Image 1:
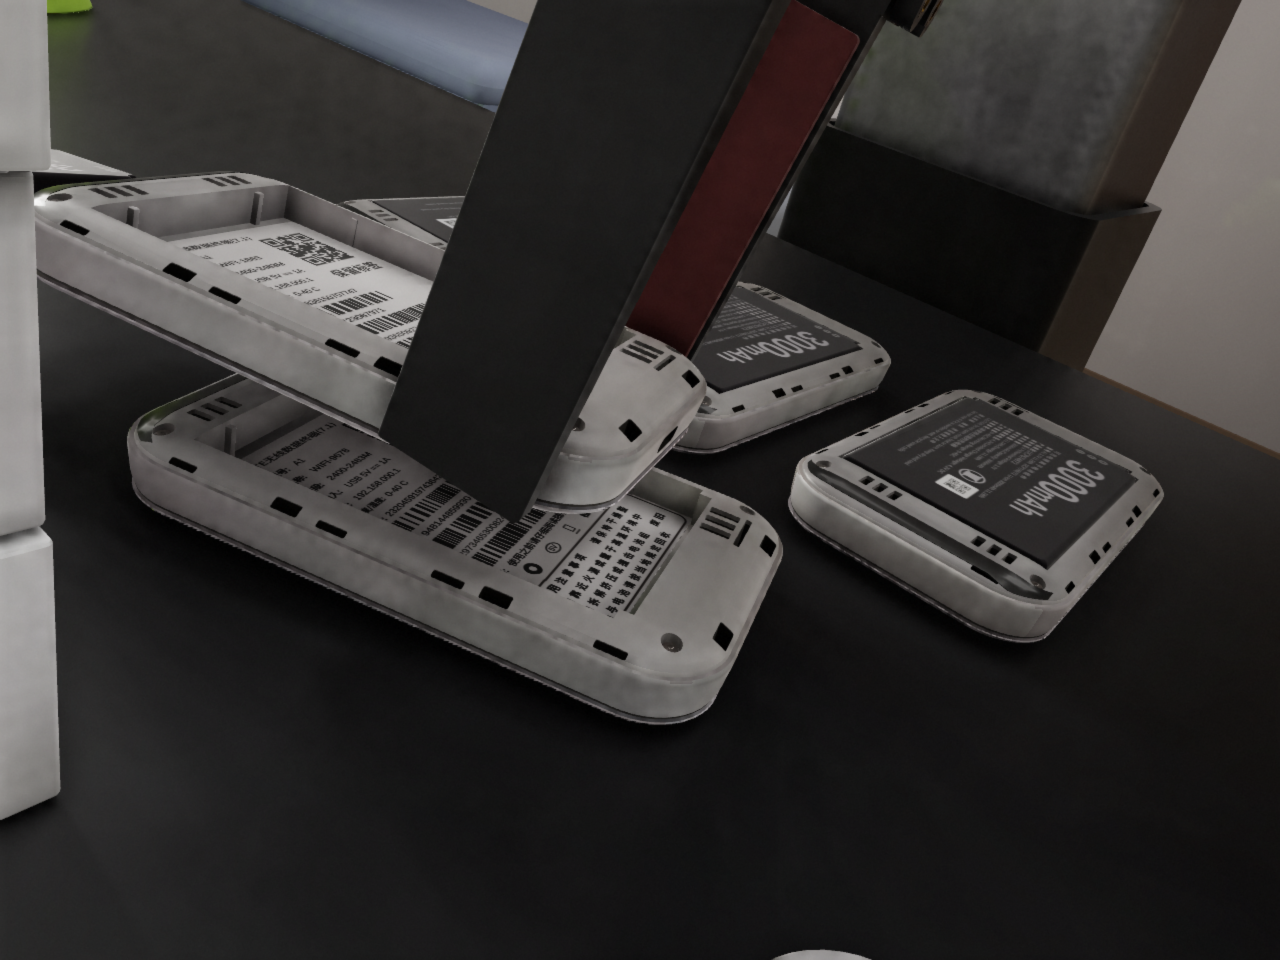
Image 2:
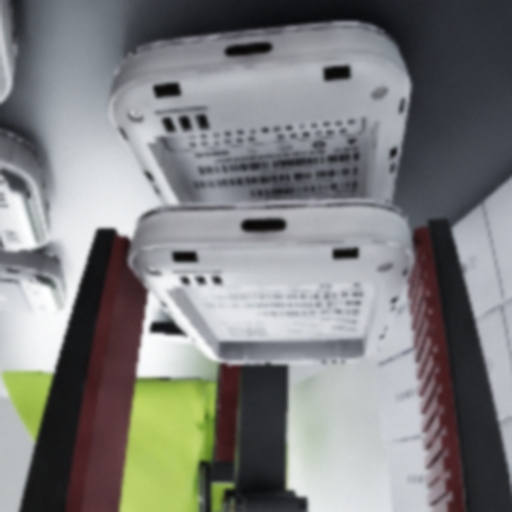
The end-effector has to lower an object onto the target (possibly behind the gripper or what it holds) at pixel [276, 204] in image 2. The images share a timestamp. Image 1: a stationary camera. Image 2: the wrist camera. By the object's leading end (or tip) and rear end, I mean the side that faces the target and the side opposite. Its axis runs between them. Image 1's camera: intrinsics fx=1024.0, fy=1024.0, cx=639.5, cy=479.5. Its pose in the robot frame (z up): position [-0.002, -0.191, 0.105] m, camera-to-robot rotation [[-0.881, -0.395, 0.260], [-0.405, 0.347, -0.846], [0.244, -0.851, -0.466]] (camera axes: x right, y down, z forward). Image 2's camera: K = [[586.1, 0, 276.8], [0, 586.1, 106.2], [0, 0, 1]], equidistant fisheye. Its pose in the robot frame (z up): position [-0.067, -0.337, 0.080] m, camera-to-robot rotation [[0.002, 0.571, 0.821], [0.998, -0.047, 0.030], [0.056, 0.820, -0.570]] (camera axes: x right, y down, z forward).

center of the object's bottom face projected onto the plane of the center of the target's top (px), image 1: (367, 422)
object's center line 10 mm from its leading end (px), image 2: (282, 314)
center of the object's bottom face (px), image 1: (376, 354)
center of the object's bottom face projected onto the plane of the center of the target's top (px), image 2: (280, 238)
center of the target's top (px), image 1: (477, 470)
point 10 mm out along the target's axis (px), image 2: (279, 240)
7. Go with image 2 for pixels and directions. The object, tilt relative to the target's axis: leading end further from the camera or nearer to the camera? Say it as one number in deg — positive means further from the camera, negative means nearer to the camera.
2
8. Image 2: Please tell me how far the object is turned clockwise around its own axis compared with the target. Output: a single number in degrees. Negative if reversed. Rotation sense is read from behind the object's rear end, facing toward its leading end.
1
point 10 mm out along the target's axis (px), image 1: (487, 421)
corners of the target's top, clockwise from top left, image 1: (113, 421), (322, 331), (784, 512), (703, 674)
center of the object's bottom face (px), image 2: (282, 281)
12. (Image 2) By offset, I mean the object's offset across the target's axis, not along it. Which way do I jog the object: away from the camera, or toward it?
toward
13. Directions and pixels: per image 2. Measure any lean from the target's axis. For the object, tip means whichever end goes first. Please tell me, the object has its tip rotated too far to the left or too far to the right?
Too far to the right.
